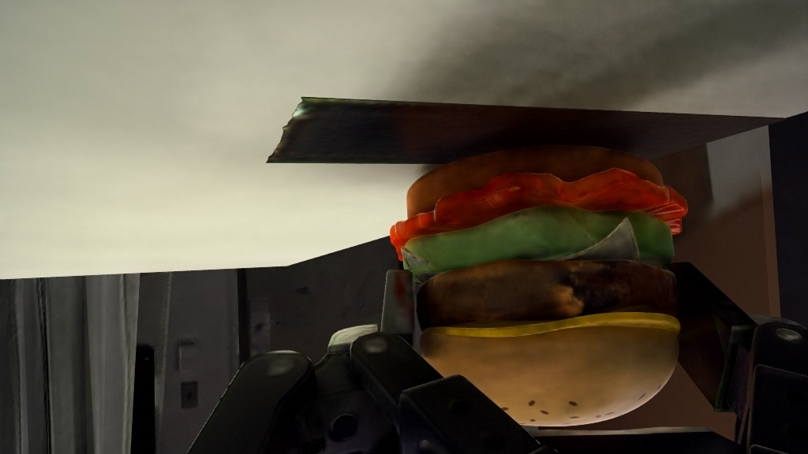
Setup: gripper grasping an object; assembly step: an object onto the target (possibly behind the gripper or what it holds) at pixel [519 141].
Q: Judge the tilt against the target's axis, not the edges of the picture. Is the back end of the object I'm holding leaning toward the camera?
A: Yes.
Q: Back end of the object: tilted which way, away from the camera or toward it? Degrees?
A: Toward the camera, 8.2°
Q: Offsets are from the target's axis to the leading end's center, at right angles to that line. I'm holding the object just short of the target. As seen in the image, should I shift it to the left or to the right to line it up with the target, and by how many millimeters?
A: To the left, 0.6 mm
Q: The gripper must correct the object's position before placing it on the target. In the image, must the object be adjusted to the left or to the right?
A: To the left
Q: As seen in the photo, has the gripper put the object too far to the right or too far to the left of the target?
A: It has put it too far to the right.
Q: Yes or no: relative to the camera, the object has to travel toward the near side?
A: Yes
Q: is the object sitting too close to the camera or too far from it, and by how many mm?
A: too far from the camera, 27.6 mm
